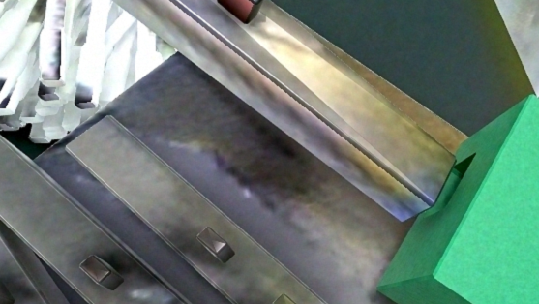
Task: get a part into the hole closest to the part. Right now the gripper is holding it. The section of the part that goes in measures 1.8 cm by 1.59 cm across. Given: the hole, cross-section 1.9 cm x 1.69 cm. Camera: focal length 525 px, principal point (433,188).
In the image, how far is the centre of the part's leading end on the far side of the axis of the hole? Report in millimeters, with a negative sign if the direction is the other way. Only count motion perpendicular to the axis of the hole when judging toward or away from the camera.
-3.2

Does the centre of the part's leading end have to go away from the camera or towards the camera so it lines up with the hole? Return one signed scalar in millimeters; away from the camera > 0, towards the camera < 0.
3.2

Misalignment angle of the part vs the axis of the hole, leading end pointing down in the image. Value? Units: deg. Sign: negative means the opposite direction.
3

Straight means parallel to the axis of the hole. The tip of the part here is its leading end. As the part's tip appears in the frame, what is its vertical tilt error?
Tip tilted down

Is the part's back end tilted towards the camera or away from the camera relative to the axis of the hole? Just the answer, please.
towards

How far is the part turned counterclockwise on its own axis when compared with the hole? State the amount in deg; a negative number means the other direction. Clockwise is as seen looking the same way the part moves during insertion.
11

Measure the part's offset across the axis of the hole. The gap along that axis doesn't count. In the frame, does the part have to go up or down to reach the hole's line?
It has to go up in the frame.
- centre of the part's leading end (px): (431,191)
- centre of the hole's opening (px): (448,186)
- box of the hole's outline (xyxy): [420, 151, 477, 219]
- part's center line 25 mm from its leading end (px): (358,132)
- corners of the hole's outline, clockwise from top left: (451,167), (477,151), (445,207), (420,219)
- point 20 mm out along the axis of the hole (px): (389,143)
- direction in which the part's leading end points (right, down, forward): [0.75, 0.60, 0.29]
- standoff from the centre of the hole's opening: 3.7 mm
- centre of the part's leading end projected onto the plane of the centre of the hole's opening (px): (442,199)
